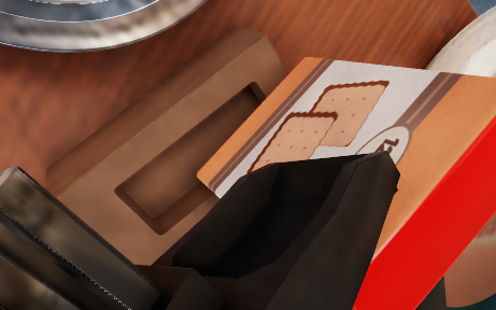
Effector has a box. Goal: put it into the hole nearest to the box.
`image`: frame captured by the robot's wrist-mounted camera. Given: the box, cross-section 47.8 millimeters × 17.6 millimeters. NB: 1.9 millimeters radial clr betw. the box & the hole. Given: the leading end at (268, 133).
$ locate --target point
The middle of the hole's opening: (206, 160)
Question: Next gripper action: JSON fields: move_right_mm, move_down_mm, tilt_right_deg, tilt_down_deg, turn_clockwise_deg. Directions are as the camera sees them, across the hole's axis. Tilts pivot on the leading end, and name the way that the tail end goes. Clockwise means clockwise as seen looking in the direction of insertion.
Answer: {"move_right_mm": -18.5, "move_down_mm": 7.1, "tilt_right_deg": -3, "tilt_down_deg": 6, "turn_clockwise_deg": 7}
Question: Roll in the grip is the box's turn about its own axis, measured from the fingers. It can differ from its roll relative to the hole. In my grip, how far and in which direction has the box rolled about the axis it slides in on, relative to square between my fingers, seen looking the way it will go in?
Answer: 6° counterclockwise
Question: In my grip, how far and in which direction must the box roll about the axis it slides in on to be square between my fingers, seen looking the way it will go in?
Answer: 6° clockwise
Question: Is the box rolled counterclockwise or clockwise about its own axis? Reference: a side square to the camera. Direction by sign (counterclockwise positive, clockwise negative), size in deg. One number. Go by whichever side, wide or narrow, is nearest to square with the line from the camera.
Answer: -21
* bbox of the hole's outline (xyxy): [111, 79, 289, 237]
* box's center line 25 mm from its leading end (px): (309, 152)
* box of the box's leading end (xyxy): [193, 54, 335, 209]
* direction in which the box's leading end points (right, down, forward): [-0.46, -0.30, 0.83]
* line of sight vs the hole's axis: 26°
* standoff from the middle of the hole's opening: 4.2 mm
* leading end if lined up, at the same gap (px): (210, 165)
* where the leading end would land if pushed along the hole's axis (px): (262, 129)
